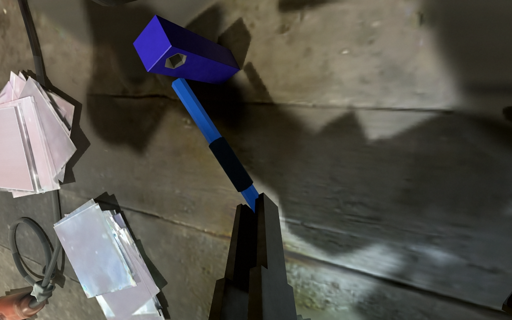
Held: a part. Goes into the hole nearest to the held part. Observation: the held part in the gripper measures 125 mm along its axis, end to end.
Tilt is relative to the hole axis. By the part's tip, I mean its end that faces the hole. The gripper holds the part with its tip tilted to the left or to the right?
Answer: The tip is tilted to the left.

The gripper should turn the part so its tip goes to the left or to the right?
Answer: So the tip goes to the right.

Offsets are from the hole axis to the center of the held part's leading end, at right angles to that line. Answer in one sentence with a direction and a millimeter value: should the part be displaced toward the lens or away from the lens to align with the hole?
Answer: It should be displaced 1.7 mm away from the lens.

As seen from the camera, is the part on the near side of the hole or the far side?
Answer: near

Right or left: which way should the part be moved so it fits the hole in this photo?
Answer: right

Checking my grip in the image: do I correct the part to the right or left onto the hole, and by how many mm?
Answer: Right, 4.9 mm

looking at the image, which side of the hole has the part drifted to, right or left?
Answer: left
